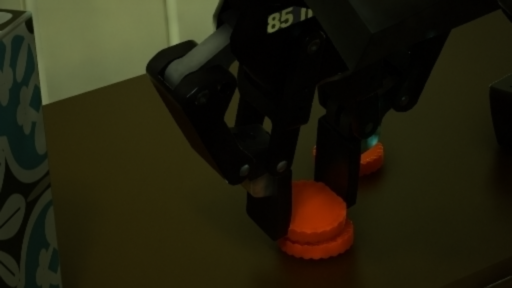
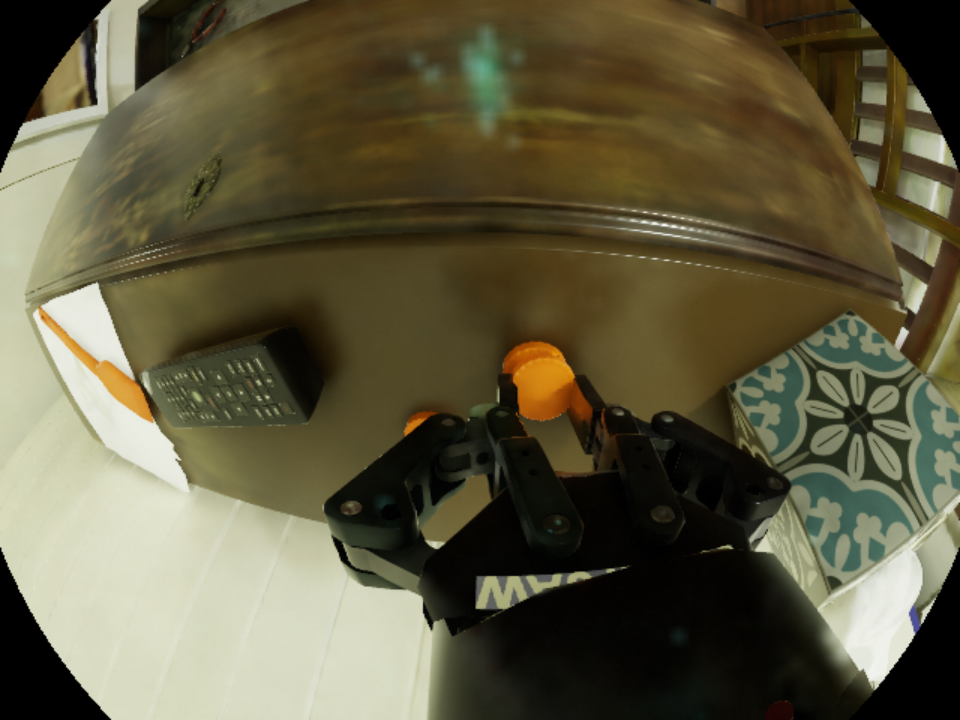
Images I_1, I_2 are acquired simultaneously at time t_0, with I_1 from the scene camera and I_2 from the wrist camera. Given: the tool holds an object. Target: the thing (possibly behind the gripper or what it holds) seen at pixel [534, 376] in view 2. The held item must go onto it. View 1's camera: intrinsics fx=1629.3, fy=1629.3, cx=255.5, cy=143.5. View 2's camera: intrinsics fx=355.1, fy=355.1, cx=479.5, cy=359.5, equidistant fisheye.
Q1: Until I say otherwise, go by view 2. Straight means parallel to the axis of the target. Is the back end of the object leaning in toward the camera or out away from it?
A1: toward

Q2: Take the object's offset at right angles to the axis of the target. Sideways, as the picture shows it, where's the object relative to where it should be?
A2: Too far right

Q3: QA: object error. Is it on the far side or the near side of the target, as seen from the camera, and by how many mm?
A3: Far side, 2 mm

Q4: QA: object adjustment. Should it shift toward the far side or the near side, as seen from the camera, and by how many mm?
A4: Near side, 2 mm

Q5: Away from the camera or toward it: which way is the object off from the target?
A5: away

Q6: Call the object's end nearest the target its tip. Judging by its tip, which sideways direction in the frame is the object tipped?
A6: Left
